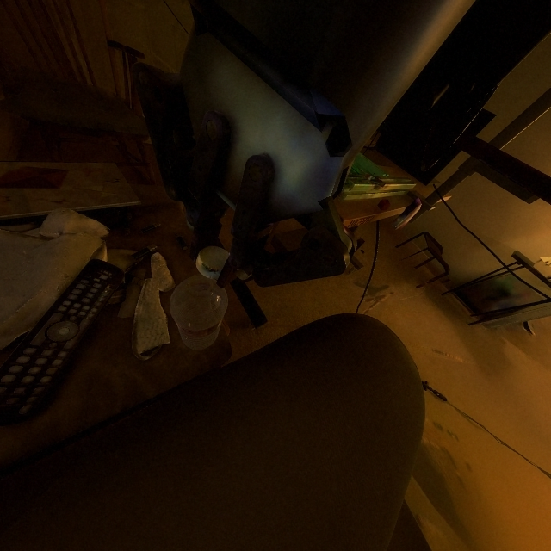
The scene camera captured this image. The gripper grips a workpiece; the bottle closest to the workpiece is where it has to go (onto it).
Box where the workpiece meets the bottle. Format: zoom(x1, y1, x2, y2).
zoom(160, 220, 260, 320)
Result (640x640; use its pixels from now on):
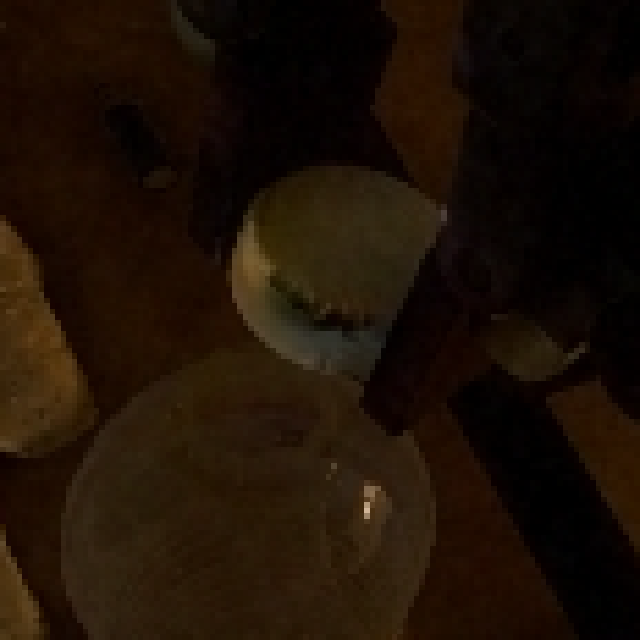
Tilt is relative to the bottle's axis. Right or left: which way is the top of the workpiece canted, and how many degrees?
Right, 11 degrees
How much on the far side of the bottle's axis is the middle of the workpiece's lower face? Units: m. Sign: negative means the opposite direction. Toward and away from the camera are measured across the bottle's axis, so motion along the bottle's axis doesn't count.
-0.002
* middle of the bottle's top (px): x=259, y=400
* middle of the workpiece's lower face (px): x=344, y=289
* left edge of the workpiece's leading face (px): x=229, y=269
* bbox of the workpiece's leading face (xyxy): [228, 206, 448, 379]
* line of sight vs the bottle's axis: 31°
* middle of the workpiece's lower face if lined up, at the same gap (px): x=258, y=270
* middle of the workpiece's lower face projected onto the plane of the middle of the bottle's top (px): x=332, y=414
